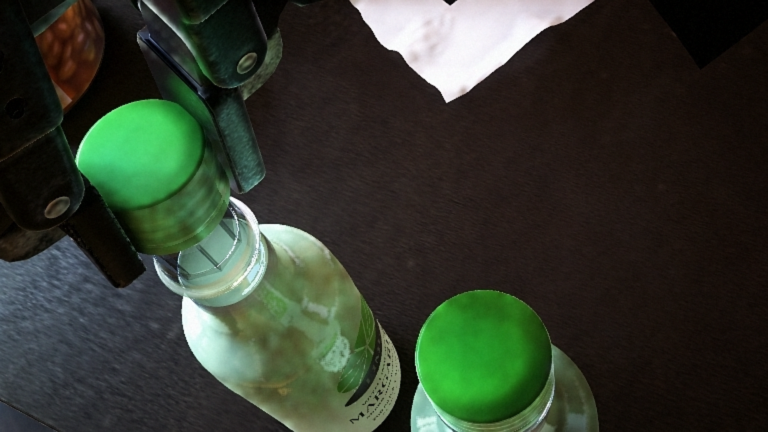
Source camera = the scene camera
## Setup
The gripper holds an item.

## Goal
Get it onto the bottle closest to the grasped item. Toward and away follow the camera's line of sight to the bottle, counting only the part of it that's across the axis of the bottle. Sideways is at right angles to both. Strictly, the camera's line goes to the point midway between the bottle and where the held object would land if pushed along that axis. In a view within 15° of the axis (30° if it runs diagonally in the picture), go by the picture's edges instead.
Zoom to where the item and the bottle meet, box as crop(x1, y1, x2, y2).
crop(60, 90, 280, 310)
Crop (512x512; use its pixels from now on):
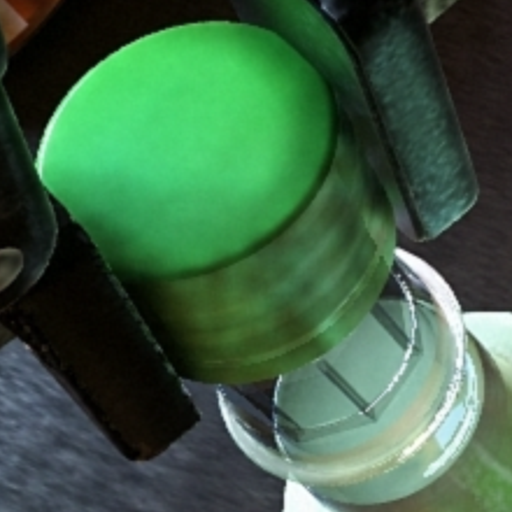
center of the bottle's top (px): (271, 290)
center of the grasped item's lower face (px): (253, 256)
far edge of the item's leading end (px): (171, 173)
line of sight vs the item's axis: 36.5 degrees
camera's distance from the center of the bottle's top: 20.2 cm
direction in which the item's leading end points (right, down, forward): [0.11, 0.50, 0.86]
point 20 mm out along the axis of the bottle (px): (181, 197)
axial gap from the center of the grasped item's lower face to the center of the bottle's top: 9.0 mm
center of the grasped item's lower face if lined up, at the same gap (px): (233, 250)
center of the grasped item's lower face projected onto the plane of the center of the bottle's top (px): (291, 296)
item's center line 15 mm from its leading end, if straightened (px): (182, 183)
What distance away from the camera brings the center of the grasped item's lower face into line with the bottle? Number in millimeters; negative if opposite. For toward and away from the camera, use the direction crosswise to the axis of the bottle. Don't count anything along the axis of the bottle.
1.9
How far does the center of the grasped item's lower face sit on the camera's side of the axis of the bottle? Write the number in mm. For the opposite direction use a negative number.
1.9
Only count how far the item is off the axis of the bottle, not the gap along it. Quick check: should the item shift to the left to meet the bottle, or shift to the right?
It should shift to the left.
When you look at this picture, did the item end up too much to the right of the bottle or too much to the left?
right
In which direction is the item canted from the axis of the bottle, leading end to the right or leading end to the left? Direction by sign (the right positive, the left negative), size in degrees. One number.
-7.3
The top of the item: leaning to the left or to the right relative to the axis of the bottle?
right
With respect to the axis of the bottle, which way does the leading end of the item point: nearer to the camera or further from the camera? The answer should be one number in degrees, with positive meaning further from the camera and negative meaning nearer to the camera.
-2.8
